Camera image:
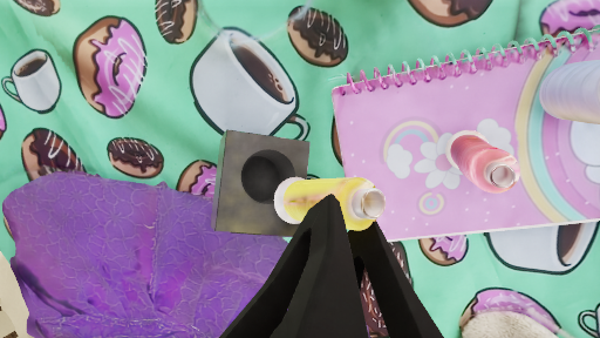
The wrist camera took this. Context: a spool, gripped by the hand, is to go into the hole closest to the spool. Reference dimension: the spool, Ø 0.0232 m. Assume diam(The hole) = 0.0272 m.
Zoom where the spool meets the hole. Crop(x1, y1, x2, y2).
crop(190, 90, 410, 310)
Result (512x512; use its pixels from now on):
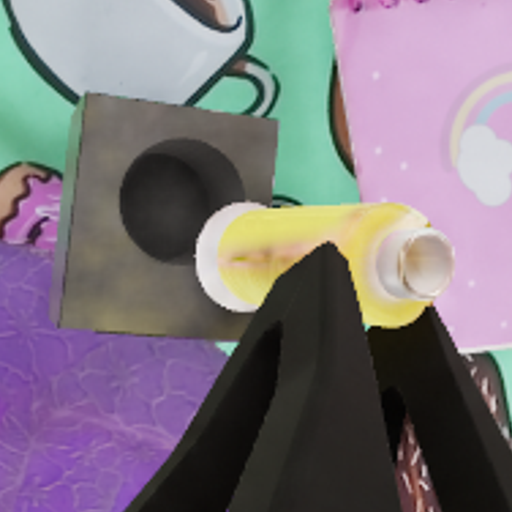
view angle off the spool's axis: 25.4°
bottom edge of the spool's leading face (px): [244, 312]
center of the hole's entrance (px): [183, 201]
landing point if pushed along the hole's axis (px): [240, 256]
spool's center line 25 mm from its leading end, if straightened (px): [280, 258]
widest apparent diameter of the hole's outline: 128 px
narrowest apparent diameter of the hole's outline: 125 px
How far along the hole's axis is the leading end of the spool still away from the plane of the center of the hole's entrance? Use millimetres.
Can't tell exactly from nearly end-on: probably 0 to 7 mm. A side view would help.
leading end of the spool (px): [244, 256]
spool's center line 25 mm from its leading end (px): [302, 259]
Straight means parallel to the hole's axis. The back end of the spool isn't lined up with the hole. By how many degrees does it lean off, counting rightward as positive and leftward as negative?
+9.9°
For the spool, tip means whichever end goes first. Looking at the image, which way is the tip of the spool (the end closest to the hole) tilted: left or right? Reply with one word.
left
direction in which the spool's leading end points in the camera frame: [-0.44, 0.05, 0.90]
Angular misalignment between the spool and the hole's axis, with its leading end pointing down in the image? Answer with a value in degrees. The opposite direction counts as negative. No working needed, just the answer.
-0.4
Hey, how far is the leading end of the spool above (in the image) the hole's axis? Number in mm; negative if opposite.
-11.6
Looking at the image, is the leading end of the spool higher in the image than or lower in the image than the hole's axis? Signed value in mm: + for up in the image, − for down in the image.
-11.6
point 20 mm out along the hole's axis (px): [204, 197]
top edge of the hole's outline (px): [183, 137]
